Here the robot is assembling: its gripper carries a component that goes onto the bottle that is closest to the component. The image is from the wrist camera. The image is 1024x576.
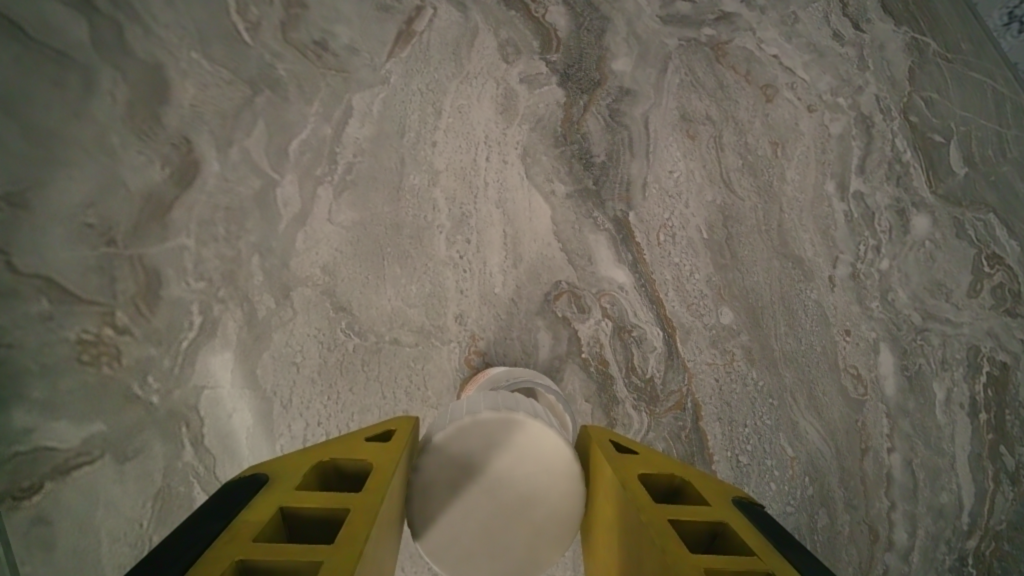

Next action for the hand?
Swing the component's rear end 3.2° right and 10.9° up in the image, pivoting on its leading end. Shift the component 15 mm right and 3 mm up in the image. Then push it straight on.
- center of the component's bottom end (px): (494, 469)
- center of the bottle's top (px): (527, 434)
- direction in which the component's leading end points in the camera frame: [-0.09, -0.01, 1.00]
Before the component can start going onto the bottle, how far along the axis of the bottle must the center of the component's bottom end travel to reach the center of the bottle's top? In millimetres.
Unclear from nearly end-on: about 27 to 43 mm. A look from the side would settle it.
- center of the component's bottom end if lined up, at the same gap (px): (548, 453)
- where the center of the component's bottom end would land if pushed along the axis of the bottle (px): (484, 446)
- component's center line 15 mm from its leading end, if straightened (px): (501, 486)
